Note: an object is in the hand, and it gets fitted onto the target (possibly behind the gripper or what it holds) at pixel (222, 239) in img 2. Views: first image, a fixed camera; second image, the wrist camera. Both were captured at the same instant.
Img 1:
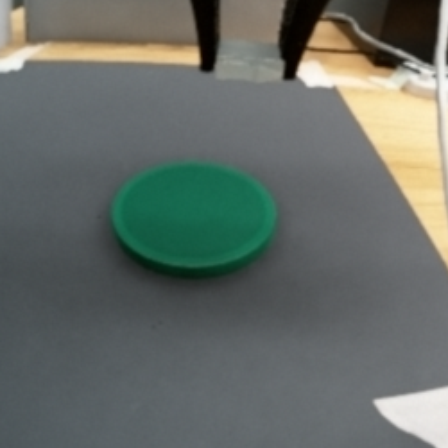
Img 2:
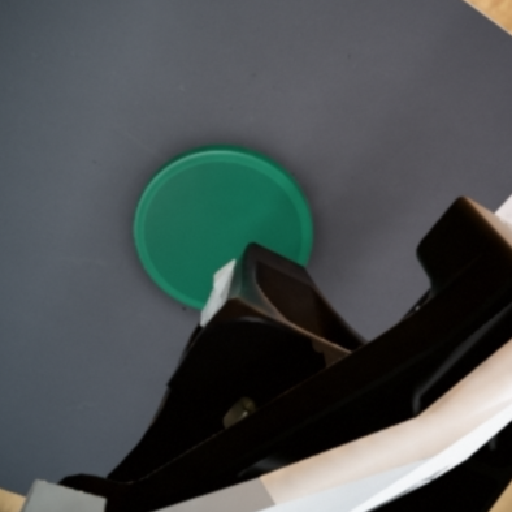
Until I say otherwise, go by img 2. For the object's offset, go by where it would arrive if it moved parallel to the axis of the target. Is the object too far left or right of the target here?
right
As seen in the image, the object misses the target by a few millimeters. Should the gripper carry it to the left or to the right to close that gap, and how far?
To the left, 14.0 mm
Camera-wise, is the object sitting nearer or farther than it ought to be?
nearer
